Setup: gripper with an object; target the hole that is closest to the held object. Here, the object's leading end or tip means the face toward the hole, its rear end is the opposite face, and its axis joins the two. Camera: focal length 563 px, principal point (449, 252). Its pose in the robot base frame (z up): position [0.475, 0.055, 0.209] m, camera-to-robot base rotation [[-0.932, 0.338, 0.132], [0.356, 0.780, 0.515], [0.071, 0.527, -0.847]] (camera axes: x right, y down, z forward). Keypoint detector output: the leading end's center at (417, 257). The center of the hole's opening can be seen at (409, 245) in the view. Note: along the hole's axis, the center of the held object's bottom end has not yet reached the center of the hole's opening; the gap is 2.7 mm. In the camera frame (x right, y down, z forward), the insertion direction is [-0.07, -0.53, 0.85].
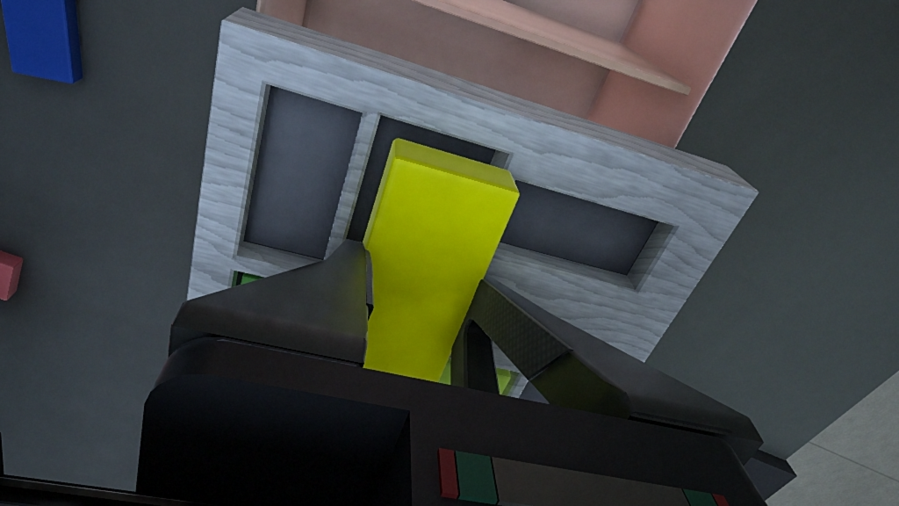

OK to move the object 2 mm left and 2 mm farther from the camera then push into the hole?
No. That move goes the wrong way. Move the object 2 mm left and 2 mm closer to the camera. Then guide it straight in.

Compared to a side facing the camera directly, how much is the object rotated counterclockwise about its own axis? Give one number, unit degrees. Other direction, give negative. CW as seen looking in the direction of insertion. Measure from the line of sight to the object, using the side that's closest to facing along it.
-20.0

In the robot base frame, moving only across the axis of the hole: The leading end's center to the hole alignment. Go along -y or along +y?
-y

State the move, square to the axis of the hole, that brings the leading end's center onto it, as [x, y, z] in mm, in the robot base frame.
[1.0, -2.6, 0.0]

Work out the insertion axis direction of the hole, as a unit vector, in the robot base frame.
[0.00, 0.00, -1.00]
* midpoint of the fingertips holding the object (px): (410, 278)
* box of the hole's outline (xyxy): [320, 113, 512, 346]
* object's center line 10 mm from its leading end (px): (418, 279)
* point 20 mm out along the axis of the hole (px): (410, 290)
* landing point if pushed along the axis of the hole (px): (416, 251)
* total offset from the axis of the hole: 3 mm
